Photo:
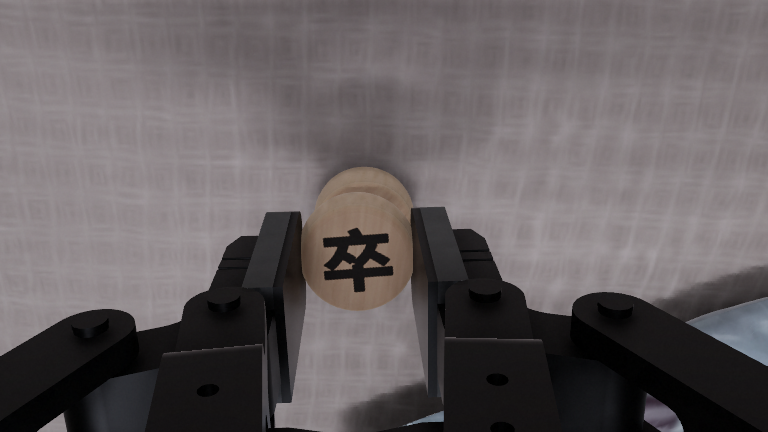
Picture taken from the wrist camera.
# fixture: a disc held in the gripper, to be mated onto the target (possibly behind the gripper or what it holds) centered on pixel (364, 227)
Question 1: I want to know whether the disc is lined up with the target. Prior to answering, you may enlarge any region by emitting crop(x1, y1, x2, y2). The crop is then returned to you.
crop(230, 110, 470, 350)
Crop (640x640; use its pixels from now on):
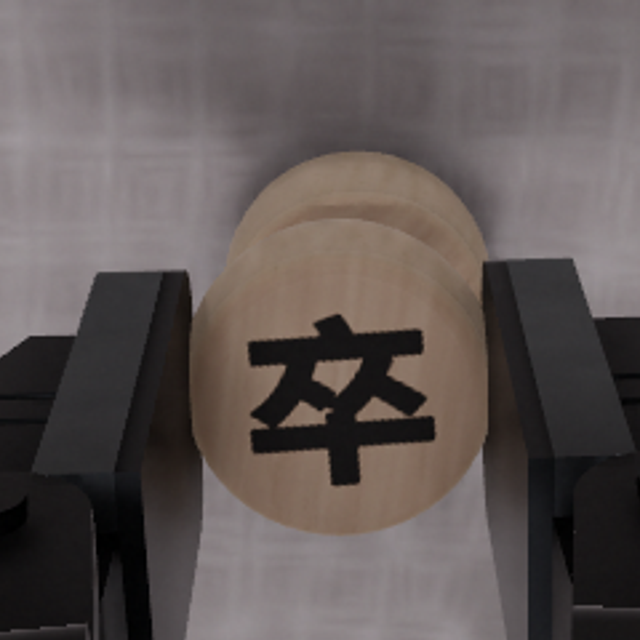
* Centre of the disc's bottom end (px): (340,353)
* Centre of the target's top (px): (357,313)
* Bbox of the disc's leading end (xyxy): [194, 213, 485, 486]
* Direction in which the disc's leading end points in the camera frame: [-0.03, -0.31, 0.95]
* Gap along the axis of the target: 18.9 mm
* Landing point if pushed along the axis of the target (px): (342,245)
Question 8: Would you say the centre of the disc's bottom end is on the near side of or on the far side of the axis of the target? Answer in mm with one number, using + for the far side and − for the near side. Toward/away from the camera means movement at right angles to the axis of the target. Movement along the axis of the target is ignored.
-6.8
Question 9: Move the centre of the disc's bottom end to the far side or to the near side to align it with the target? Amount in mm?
6.8 mm to the far side
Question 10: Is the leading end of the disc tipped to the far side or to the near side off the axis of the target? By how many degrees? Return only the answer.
10° to the far side
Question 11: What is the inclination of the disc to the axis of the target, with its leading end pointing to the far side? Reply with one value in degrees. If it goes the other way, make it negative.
10
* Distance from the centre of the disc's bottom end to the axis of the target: 7.0 mm
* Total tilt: 10°
